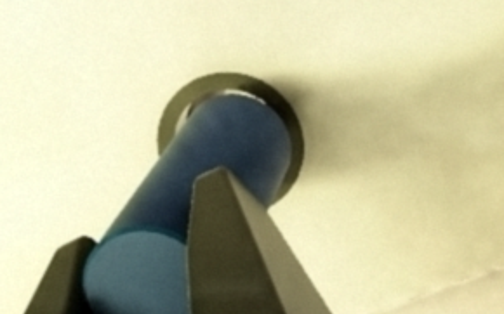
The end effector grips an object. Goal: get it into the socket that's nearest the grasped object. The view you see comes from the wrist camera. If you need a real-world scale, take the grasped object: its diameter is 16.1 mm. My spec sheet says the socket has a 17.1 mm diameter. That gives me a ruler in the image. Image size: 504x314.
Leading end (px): [236, 146]
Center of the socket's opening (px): [229, 145]
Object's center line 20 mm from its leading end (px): [206, 197]
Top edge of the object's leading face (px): [236, 92]
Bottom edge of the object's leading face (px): [236, 197]
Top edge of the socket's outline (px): [230, 89]
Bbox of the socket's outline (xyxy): [173, 89, 286, 199]
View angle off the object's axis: 23°
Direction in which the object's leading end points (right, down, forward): [0.23, -0.38, 0.89]
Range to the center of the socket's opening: 21.2 cm
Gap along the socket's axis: 6.2 mm
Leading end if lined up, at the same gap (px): [221, 157]
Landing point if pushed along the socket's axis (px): [244, 134]
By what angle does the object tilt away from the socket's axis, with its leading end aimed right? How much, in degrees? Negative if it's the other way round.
1
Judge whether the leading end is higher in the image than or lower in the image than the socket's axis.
Higher
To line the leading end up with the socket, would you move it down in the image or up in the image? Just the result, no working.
Down
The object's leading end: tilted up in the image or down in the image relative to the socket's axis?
Up
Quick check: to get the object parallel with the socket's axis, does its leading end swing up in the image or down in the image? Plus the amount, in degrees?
4° down
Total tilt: 4°
